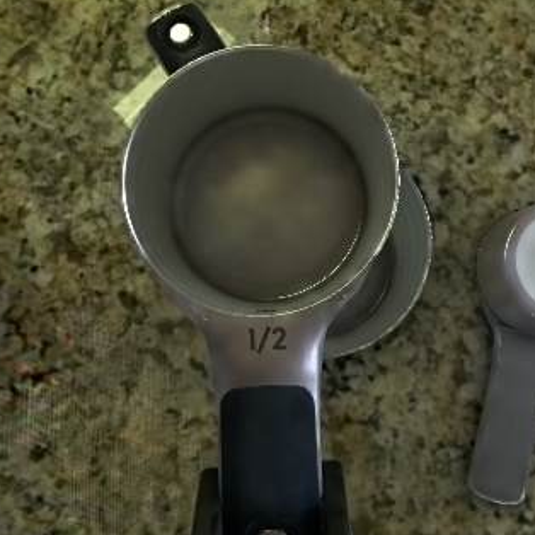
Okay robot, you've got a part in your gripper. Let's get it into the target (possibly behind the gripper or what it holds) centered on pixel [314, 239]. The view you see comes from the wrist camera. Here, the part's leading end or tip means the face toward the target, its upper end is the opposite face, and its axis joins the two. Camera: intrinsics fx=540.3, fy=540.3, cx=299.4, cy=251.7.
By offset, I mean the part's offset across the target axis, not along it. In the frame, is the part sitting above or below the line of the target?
Above

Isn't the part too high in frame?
Yes

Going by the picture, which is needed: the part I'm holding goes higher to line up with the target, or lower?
lower

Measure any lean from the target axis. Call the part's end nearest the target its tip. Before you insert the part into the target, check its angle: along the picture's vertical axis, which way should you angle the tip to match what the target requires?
Down

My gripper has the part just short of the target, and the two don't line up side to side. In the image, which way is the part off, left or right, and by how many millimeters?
Left, 15.8 mm

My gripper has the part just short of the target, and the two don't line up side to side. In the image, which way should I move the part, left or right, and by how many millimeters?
Right, 15.8 mm
